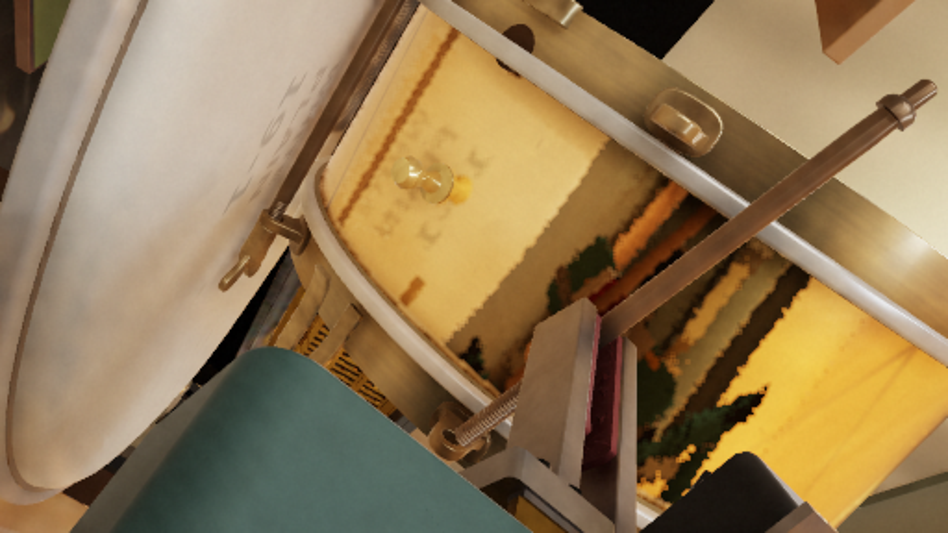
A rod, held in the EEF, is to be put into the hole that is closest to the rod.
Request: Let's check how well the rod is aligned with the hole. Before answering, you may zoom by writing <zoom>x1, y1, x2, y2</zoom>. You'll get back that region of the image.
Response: <zoom>370, 343, 560, 533</zoom>
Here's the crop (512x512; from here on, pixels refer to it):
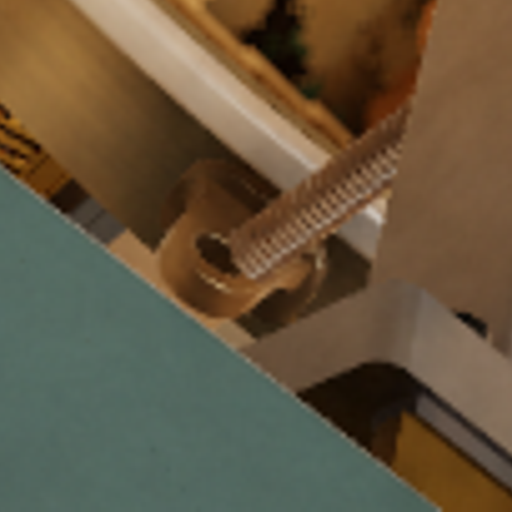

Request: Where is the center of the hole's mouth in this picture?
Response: (220, 253)

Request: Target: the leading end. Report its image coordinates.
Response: (244, 260)

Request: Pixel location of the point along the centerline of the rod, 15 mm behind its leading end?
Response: (345, 185)

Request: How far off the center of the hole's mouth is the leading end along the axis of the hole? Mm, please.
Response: 6.2 mm

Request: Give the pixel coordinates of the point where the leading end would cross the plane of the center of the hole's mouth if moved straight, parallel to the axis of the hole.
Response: (214, 302)

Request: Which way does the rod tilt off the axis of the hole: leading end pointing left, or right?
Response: left

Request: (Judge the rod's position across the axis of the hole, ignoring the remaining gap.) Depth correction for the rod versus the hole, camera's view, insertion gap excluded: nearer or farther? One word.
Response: farther

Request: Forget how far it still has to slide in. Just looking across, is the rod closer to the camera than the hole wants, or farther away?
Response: closer
